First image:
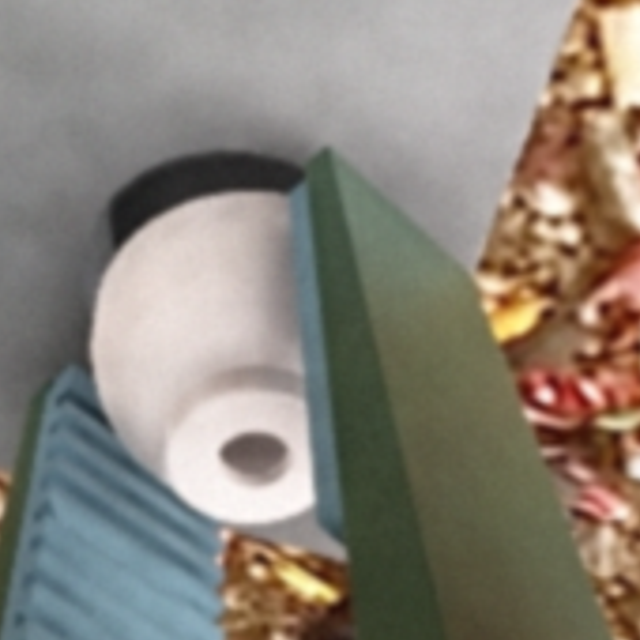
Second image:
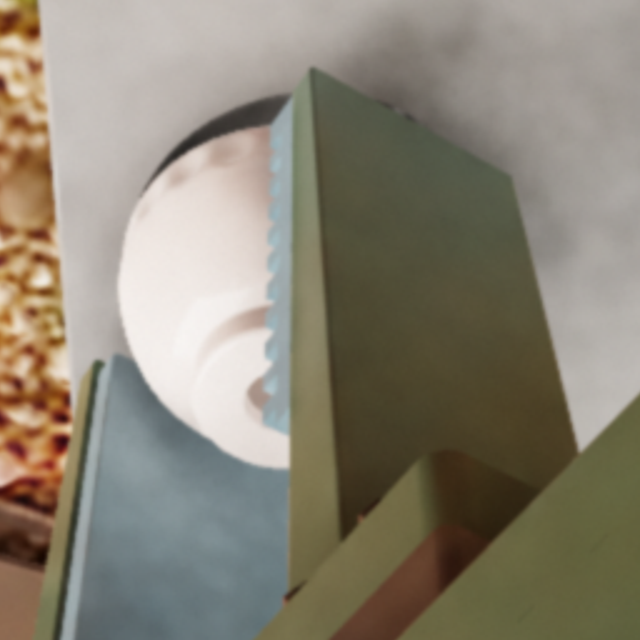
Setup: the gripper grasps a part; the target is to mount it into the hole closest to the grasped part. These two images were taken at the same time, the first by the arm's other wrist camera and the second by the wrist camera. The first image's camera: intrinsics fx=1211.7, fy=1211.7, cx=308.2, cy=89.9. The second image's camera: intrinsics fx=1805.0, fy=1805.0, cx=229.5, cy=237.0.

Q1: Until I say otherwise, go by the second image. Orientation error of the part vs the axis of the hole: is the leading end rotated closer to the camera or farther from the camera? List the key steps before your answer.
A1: Leading end at (287, 263)
10 mm back along its center line: (285, 320)
If it were straight, that would be at (301, 321)
The difference has a component of 3.7 px closer to the camera
At about 7.61 px/mm, that's 3.7 / 7.61 = 0.5 mm
Its back end leans asin(0.5 / 10) = 3° that way, so its leading end points farther from the camera
Final answer: farther
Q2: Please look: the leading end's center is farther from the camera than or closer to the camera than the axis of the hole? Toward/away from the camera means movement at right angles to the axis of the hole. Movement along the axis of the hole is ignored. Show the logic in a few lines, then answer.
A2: The second image: leading end at (287, 263), hole at (301, 238)
The first image: leading end at (248, 317), hole at (236, 289)
Let g be the gap along the axis, d the offset away from the second image's camera, and s the offset to the right in the second image
s ≈ -2.1 mm
In the second image it looks 2.2 mm out along the axis: 0.6 g + 0.8 d + 0.01 s = 2.2
In the first image it looks 2.8 mm out along the axis: 0.57 g - 0.81 d + 0.15 s = 2.8
Solving: g = 4.6 mm, d = -0.6 mm
Final answer: closer
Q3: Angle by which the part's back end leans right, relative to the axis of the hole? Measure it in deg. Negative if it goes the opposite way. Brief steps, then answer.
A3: Leading end at (287, 263)
10 mm back along its center line: (285, 320)
If it were straight, that would be at (301, 321)
The difference has a component of 15.3 px left
At about 9.85 px/mm, that's 15.3 / 9.85 = 1.6 mm
Its back end leans asin(1.6 / 10) = 9° that way, so its leading end points right
Final answer: -9
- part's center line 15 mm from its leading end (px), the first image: (251, 407)
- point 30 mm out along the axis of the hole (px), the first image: (192, 463)
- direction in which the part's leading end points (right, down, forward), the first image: [-0.07, -0.46, 0.89]
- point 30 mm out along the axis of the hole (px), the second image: (348, 422)
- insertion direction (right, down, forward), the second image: [-0.12, -0.58, 0.80]
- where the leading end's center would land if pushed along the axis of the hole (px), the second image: (281, 238)
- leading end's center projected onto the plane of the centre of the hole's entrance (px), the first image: (253, 295)
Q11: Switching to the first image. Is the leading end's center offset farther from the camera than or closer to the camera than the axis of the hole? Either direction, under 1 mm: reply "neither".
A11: neither
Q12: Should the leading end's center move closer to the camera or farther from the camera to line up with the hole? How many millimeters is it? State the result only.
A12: 0.3 mm closer
